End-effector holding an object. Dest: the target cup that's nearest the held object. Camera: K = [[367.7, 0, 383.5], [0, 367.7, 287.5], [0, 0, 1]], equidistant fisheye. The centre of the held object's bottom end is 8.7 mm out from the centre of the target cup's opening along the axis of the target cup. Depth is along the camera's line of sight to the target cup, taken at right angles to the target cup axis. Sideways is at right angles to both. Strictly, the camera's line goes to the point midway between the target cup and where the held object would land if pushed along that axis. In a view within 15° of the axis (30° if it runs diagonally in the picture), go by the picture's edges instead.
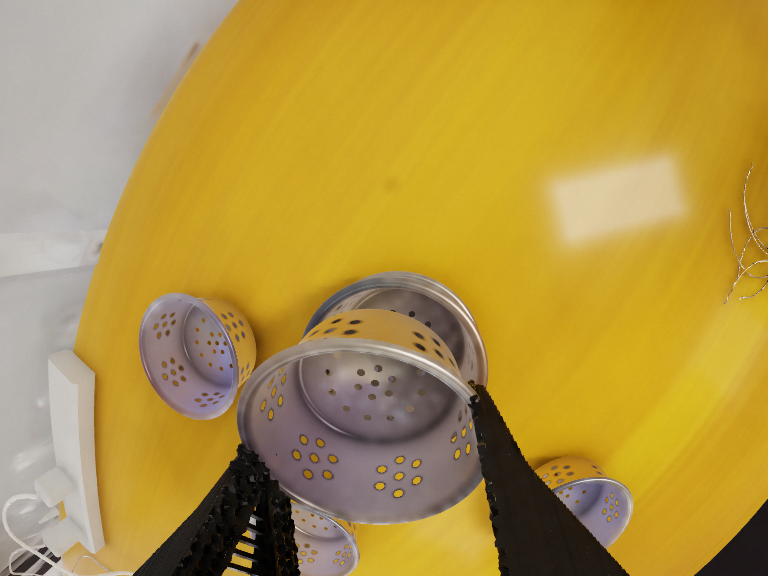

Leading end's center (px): (375, 382)
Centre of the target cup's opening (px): (390, 375)
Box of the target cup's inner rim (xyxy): [305, 287, 479, 450]
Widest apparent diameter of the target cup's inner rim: 176 px
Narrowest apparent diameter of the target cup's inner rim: 162 px
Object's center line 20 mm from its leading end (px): (367, 418)
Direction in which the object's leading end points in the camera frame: [0.10, -0.35, 0.93]
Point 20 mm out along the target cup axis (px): (381, 397)
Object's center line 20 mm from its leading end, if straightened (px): (363, 406)

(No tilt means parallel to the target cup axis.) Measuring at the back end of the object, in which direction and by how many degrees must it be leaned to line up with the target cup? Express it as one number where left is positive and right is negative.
+8°

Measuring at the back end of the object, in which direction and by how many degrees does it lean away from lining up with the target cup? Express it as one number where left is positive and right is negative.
-8°

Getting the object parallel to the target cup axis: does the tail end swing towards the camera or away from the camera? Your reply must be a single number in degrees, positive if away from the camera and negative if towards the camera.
-11

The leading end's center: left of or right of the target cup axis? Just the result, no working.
Left

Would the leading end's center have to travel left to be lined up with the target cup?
No
